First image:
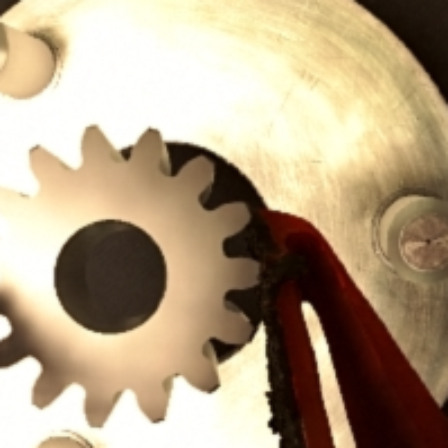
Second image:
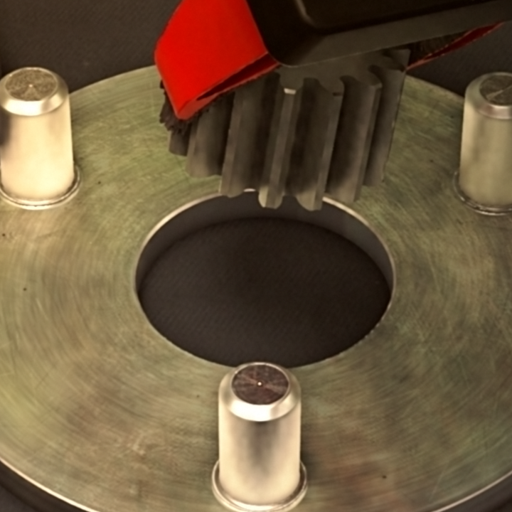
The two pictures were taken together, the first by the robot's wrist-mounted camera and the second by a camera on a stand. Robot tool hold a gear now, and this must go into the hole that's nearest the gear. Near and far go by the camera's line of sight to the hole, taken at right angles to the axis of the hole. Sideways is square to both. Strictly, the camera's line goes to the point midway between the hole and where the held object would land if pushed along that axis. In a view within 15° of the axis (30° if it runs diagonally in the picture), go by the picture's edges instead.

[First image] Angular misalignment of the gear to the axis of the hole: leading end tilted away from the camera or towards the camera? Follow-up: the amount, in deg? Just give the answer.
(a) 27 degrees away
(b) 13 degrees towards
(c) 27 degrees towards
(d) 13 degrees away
d

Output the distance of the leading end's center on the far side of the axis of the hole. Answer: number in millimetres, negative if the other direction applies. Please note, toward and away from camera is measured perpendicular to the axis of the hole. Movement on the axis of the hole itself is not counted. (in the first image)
-2.8
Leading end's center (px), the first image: (129, 273)
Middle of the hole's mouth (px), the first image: (160, 260)
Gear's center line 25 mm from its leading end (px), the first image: (110, 277)
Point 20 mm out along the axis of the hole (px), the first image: (133, 271)
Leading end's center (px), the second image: (276, 149)
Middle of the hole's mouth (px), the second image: (264, 275)
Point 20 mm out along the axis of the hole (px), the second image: (265, 200)
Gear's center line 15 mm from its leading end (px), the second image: (288, 81)
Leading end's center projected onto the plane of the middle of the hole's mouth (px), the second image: (275, 268)
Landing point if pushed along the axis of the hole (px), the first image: (172, 256)
